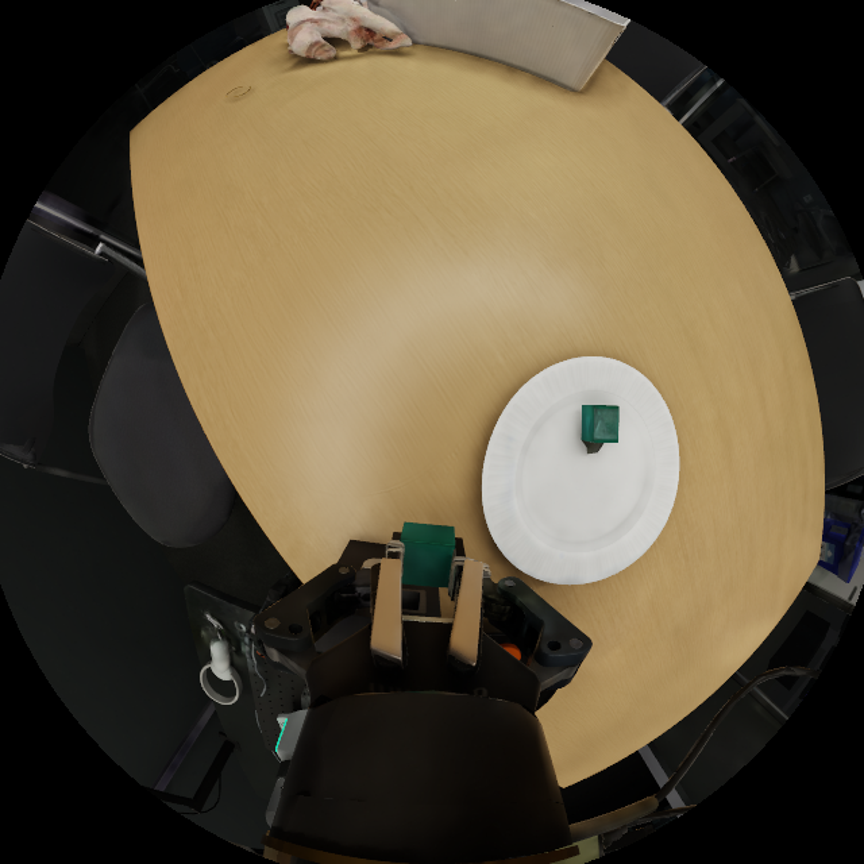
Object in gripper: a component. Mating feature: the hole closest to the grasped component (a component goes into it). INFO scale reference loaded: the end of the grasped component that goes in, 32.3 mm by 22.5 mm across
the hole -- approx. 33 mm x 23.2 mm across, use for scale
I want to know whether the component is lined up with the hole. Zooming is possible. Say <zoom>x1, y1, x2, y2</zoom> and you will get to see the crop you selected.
<zoom>340, 500, 510, 670</zoom>
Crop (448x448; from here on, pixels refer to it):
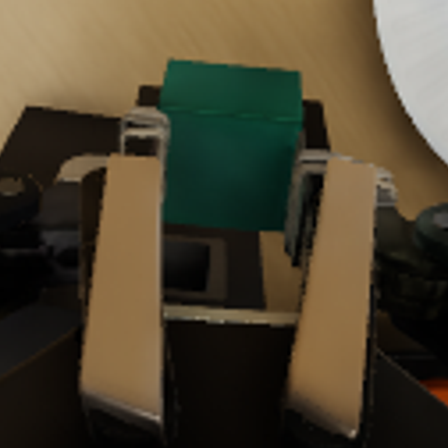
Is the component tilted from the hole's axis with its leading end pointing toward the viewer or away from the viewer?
Away
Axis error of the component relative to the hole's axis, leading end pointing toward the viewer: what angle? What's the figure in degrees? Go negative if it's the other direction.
-10
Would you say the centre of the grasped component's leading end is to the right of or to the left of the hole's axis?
Right
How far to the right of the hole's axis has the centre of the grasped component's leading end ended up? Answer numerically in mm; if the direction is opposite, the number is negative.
17
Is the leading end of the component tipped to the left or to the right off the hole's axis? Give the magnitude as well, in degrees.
1° right
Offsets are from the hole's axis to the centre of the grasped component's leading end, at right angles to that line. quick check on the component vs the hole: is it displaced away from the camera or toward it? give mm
toward the camera, 4 mm
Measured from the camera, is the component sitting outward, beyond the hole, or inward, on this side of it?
Inward
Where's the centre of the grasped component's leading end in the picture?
(220, 200)
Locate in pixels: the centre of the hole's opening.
(147, 261)
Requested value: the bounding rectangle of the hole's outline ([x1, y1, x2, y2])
[79, 230, 210, 292]
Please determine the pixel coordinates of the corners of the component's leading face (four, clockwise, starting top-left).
(161, 166), (285, 178), (285, 234), (150, 221)
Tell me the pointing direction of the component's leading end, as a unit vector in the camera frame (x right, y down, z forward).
[-0.09, 0.97, 0.24]
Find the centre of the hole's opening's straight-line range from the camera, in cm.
22.9 cm
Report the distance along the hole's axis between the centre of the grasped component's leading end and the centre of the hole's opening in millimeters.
24 mm
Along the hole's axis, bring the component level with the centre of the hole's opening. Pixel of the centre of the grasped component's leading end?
(211, 275)
